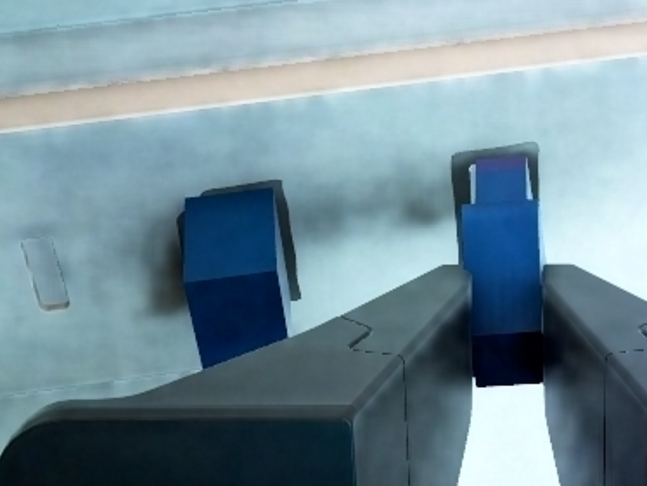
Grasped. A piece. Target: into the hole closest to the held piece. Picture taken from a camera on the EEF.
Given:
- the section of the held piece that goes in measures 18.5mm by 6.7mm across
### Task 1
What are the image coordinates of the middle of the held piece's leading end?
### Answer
(508, 207)
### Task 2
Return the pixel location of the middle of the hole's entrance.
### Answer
(497, 212)
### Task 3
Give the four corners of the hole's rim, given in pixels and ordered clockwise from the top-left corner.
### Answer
(468, 164), (521, 158), (524, 257), (474, 263)
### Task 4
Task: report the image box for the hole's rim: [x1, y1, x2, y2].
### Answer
[468, 158, 524, 263]
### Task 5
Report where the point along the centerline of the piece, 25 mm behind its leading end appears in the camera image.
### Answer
(508, 353)
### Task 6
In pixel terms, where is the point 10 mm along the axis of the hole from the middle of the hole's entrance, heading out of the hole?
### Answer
(508, 261)
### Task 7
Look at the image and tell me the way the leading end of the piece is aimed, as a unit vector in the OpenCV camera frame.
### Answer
[0.02, -0.63, 0.78]
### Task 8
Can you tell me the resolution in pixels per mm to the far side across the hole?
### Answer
5.1
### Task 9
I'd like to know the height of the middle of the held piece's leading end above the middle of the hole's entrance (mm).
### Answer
10 mm
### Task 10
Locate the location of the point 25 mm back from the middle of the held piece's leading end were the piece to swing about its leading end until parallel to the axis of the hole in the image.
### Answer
(541, 346)
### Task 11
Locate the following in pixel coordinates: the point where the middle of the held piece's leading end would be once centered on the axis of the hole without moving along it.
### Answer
(508, 262)
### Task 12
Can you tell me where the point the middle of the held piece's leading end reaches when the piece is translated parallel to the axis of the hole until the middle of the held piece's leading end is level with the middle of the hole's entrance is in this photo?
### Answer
(497, 158)
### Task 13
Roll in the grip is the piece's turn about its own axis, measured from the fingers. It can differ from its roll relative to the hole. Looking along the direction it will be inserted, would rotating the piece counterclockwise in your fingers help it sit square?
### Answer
No
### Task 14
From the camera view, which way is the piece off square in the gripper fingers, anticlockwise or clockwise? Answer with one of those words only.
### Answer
anticlockwise
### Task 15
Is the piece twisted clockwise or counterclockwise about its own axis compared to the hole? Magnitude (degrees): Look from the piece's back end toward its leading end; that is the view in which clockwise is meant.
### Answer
Counterclockwise, 4.7 degrees
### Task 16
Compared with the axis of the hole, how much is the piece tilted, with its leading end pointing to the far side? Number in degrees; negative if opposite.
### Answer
-0.4
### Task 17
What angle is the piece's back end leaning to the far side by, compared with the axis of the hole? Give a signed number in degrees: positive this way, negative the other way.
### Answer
0.4
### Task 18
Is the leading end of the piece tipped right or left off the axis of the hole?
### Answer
Right
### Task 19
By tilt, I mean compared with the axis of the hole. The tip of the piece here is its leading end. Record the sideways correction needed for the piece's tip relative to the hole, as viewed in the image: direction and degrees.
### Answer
Left, 9.4°
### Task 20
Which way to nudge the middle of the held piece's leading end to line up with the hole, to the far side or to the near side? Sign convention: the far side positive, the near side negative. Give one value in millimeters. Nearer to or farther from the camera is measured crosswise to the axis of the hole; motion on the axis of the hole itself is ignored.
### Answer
10
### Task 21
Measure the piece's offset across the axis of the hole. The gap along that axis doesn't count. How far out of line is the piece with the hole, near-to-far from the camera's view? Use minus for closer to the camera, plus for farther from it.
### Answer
-10 mm
